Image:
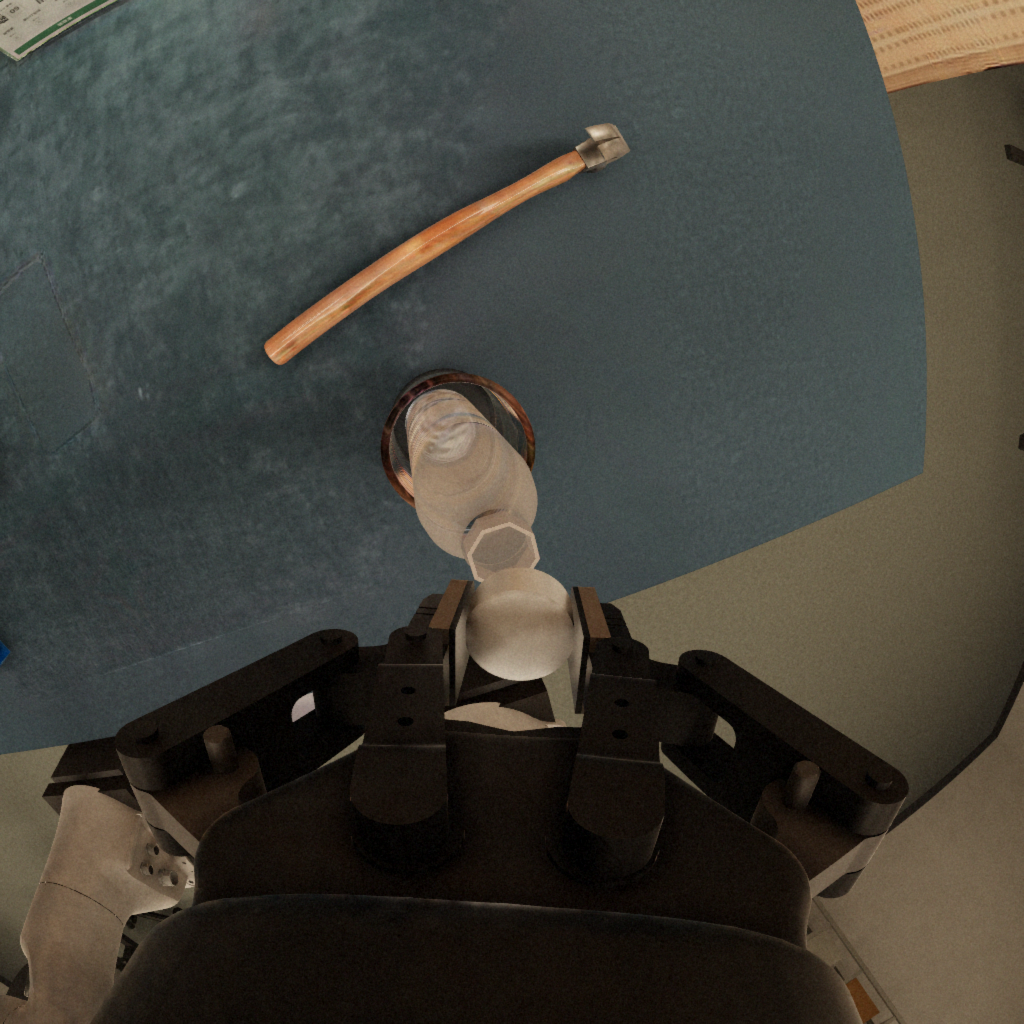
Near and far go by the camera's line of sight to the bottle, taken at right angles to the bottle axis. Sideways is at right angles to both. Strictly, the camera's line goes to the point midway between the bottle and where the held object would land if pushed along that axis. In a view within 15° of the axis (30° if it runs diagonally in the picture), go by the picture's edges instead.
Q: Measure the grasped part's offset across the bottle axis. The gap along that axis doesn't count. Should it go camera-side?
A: Yes.

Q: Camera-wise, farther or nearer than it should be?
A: Farther

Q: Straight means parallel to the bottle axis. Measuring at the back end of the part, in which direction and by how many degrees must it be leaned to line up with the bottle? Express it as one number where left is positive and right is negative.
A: -14°

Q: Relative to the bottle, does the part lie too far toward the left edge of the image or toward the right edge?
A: It lies too far toward the left edge.

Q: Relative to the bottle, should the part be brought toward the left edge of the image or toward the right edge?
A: It should be brought toward the right edge.

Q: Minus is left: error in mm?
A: -2.7 mm
